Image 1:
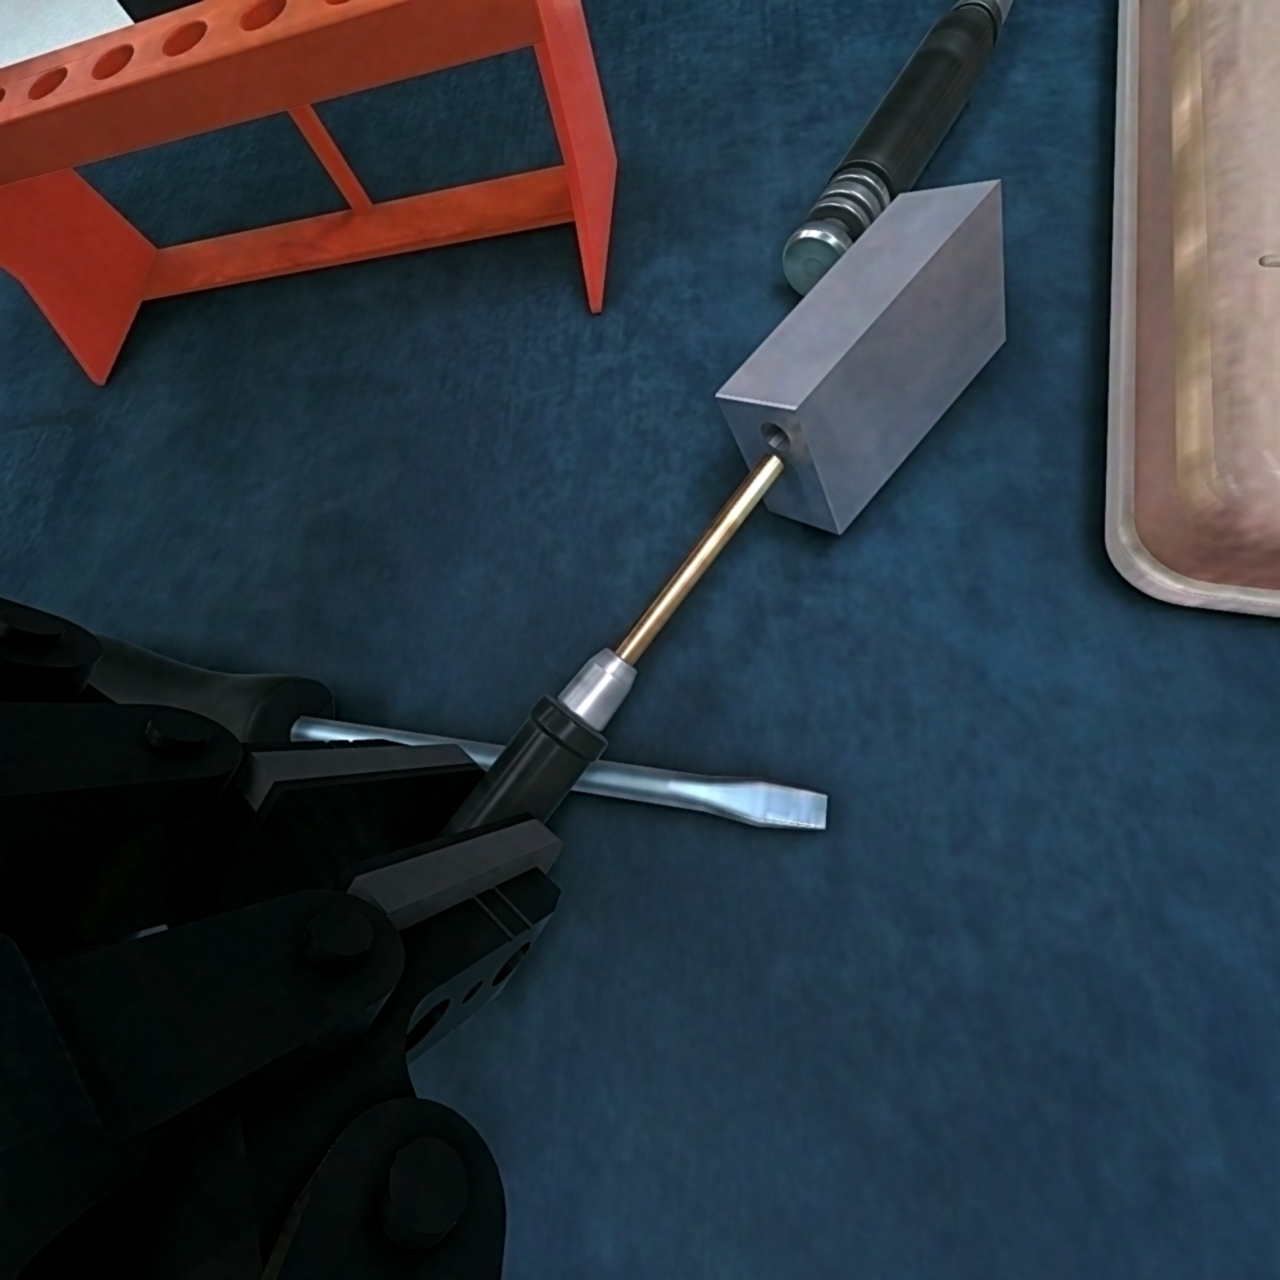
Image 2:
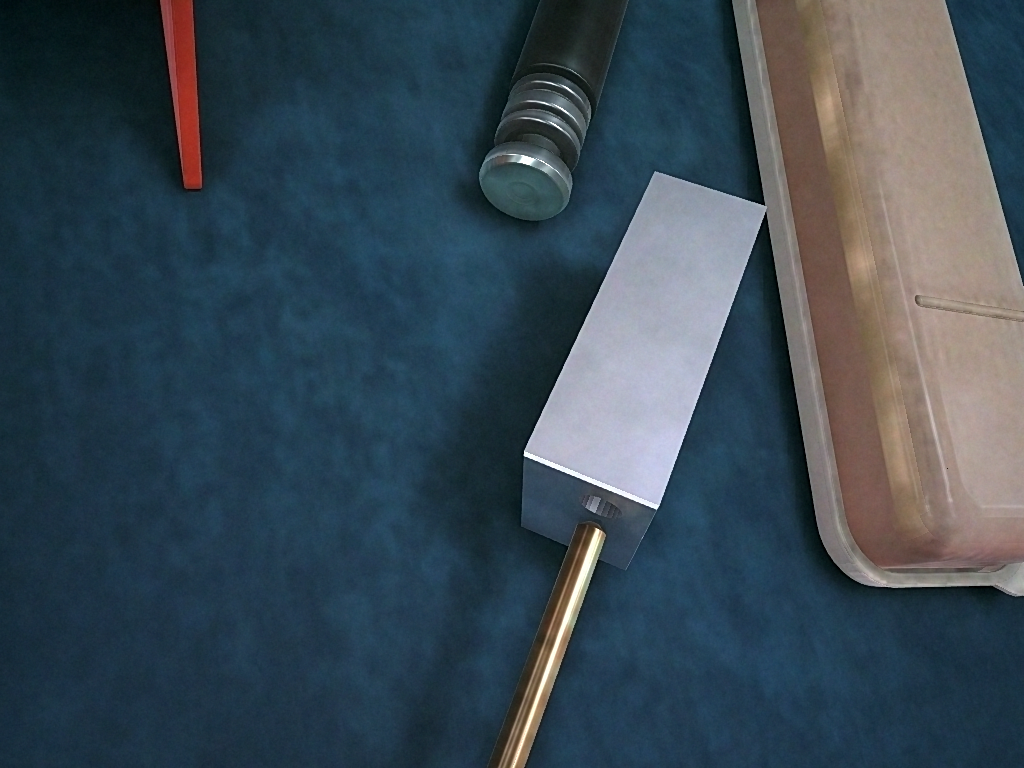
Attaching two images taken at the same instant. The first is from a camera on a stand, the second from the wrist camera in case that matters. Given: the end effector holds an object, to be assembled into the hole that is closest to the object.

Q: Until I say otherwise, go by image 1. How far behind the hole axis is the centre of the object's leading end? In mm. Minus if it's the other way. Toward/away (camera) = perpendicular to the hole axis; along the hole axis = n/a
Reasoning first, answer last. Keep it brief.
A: Image 1: leading end at (776, 457), hole at (775, 436)
Image 2: leading end at (593, 523), hole at (600, 506)
Let g be the gap along the axis, d the offset away from image 1's camera, and s the offset to the right in image 1
s ≈ 2.5 mm
In image 1 it looks 2.3 mm out along the axis: 0.87 g + 0.49 d - 0.01 s = 2.3
In image 2 it looks 0.0 mm across the axis (right is positive): -0.72 d + 0.7 s = 0.0
Solving: g = 1.3 mm, d = 2.4 mm
Final answer: +2.4
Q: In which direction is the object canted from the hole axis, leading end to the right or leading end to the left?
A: left
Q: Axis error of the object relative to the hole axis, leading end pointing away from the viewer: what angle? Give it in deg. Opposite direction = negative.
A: -1
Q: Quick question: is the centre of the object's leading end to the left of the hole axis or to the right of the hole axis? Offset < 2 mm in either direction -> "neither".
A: right
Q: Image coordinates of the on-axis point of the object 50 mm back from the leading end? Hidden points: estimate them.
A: (600, 686)
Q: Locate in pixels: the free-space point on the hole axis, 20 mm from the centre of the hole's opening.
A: (699, 522)
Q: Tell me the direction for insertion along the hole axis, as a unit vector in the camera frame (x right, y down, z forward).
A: [0.66, -0.75, 0.11]
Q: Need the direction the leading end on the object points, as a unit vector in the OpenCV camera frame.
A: [0.61, -0.79, 0.09]
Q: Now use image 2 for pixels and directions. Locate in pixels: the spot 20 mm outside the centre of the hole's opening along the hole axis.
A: (543, 649)
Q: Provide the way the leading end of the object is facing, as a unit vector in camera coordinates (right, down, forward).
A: [0.37, -0.84, 0.39]
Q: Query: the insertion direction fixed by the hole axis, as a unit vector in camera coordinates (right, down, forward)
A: [0.40, -0.80, 0.44]
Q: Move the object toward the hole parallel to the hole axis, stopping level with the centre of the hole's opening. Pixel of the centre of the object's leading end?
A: (597, 515)
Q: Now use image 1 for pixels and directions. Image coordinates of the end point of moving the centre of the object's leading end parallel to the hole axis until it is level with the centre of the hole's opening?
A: (781, 452)
